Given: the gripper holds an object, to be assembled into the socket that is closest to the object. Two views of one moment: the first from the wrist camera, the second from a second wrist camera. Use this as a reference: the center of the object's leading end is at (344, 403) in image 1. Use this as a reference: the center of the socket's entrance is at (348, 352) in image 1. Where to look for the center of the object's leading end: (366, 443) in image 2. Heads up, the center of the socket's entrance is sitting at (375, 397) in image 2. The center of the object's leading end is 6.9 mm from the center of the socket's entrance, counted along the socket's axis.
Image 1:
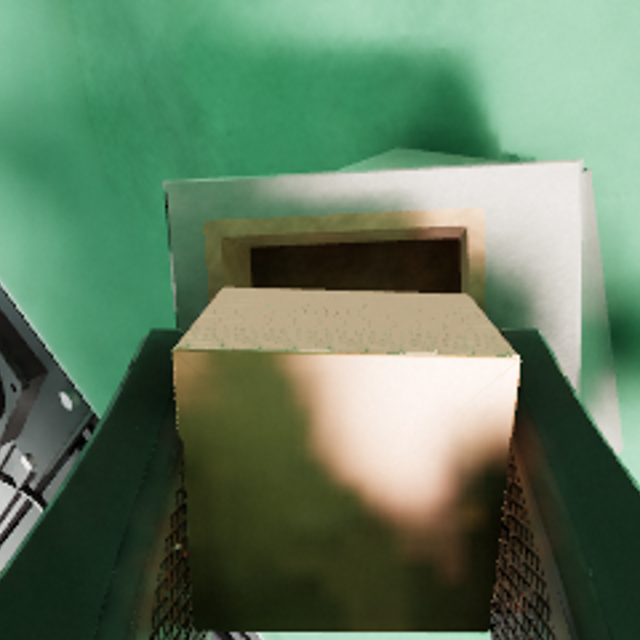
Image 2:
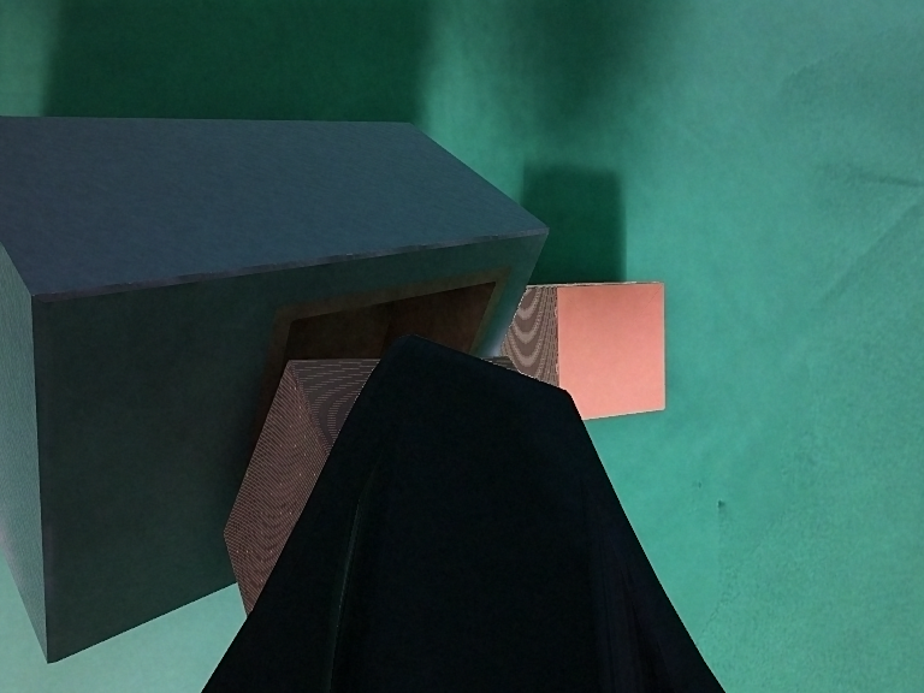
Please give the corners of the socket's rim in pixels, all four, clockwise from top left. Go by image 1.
(220, 236), (467, 225), (471, 463), (237, 469)
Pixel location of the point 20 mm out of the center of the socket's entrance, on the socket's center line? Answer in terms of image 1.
(332, 362)
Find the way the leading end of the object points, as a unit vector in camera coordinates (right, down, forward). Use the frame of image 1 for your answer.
[-0.04, -0.39, 0.92]
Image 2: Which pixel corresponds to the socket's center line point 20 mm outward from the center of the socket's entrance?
(466, 501)
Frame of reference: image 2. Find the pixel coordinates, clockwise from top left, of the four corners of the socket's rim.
(291, 320), (496, 280), (431, 449), (250, 518)
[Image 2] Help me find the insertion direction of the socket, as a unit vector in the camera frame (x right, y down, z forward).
[-0.62, -0.60, 0.51]
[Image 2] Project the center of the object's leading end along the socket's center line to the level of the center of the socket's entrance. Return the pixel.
(336, 408)
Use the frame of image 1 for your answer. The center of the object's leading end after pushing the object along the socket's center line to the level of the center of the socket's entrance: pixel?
(348, 397)
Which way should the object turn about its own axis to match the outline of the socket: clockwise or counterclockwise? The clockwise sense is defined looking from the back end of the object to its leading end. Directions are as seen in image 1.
Counterclockwise
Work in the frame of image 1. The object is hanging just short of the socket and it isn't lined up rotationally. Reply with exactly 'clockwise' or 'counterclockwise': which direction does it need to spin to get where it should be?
counterclockwise
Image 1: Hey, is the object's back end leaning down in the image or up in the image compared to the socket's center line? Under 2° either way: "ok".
Down
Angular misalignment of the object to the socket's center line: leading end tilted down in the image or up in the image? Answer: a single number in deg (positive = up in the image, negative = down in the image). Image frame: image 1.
12
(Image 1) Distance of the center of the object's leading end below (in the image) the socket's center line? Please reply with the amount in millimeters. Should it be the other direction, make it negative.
6
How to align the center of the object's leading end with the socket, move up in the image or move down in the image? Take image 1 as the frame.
Up
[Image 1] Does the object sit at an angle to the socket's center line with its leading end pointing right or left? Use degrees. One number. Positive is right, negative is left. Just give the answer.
-5
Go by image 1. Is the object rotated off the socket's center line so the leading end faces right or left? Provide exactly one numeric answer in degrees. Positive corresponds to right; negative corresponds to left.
-5
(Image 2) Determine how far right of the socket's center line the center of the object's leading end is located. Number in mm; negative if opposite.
-5
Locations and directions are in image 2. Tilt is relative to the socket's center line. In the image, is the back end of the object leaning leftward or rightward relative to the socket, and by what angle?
Leftward, 12°
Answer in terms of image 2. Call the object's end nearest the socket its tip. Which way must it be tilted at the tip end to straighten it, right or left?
left
